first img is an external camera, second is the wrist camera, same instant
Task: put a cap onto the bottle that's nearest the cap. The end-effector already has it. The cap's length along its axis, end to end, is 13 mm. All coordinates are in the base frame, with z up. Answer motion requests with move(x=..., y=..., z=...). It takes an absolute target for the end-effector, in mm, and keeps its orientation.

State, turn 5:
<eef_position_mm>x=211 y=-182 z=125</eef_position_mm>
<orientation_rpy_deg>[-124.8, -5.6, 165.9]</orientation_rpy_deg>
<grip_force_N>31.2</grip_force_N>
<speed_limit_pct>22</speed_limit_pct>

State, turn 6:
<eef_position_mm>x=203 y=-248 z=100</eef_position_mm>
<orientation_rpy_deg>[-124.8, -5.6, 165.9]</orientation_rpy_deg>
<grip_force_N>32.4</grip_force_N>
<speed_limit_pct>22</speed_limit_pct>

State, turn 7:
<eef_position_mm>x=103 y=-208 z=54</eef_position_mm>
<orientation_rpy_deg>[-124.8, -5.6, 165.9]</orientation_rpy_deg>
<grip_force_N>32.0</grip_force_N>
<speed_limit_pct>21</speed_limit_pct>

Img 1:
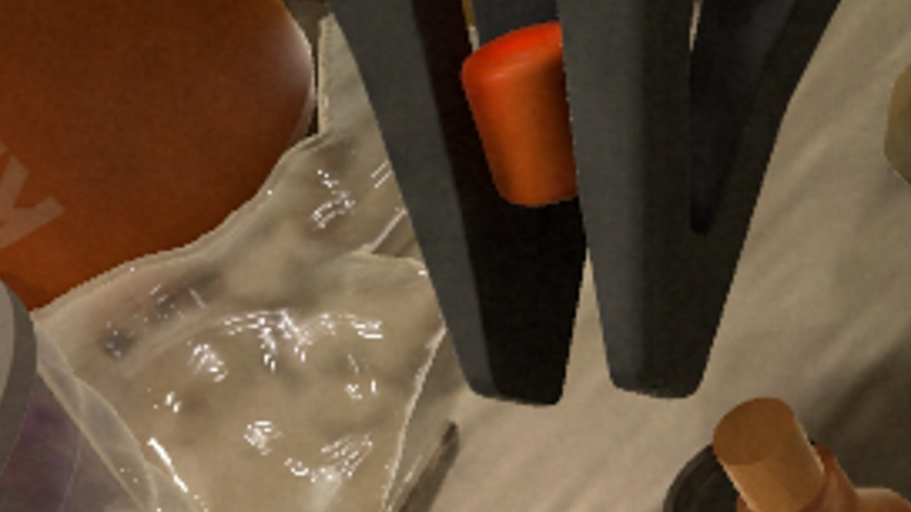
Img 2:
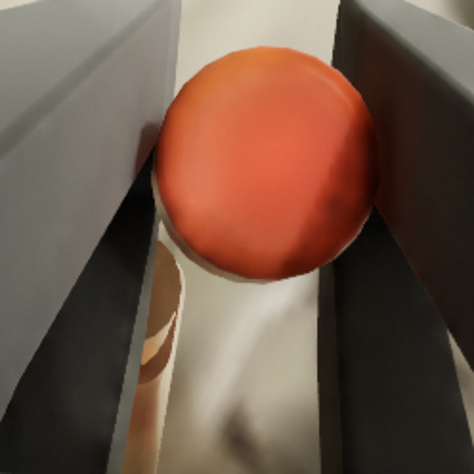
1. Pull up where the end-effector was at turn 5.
x=211 y=-182 z=125

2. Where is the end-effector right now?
x=103 y=-208 z=54

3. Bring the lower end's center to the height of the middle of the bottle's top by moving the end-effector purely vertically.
move(x=103, y=-208, z=19)

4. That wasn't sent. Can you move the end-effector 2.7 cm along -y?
move(x=103, y=-235, z=54)
